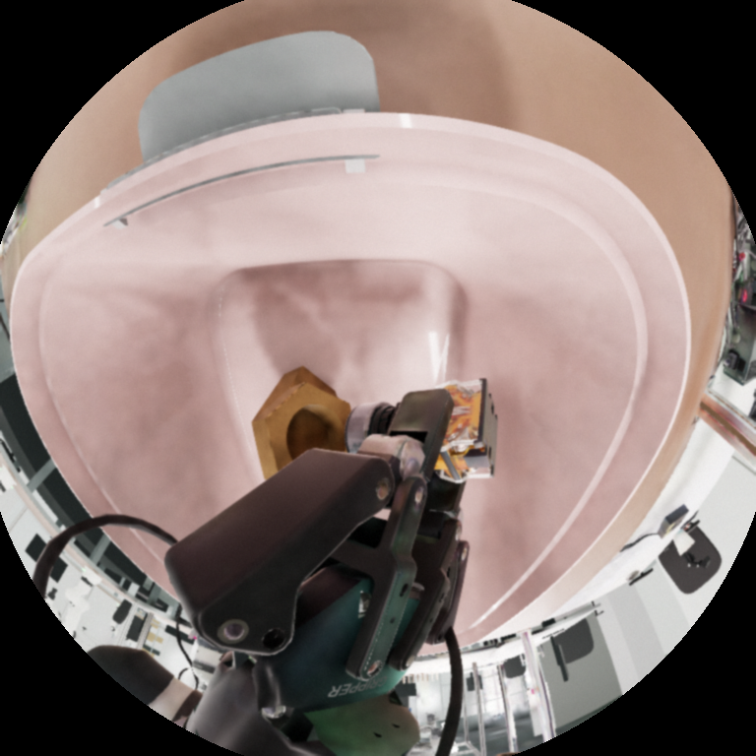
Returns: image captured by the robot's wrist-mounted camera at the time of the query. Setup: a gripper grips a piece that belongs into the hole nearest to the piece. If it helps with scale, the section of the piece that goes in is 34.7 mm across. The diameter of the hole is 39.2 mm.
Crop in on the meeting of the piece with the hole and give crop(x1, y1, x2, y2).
crop(240, 230, 610, 600)
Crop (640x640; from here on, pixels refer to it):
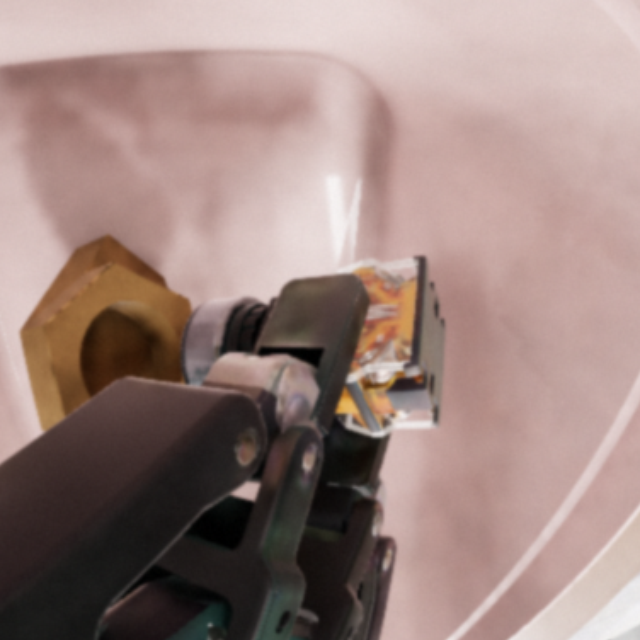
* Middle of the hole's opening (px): [135, 361]
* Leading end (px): [211, 356]
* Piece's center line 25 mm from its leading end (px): [284, 353]
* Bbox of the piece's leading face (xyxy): [176, 303, 241, 410]
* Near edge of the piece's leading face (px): [176, 360]
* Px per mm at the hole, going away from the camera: 2.6
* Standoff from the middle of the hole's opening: 20.1 mm
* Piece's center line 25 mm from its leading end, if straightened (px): [273, 349]
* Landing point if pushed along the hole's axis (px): [172, 360]
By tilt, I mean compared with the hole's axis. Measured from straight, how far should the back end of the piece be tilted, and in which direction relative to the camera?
11.5°, toward the camera
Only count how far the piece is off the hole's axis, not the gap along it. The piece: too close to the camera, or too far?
Too far
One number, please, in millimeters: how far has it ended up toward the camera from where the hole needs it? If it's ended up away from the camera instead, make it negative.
-14.9 mm
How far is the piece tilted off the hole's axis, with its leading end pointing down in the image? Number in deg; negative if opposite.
-3.1
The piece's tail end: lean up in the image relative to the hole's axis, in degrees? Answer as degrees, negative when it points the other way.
-3.1
